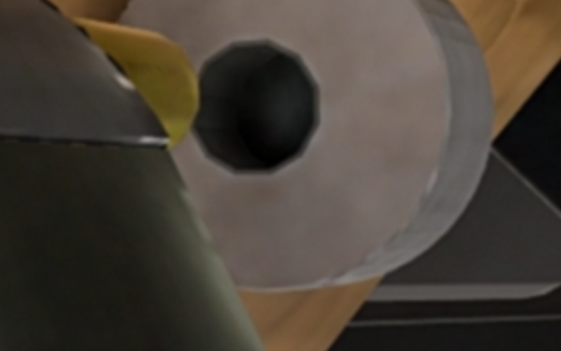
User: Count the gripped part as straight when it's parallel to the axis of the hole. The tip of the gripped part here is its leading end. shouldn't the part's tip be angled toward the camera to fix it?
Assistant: no
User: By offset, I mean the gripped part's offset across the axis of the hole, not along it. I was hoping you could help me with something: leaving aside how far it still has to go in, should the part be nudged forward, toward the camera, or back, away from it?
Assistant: back
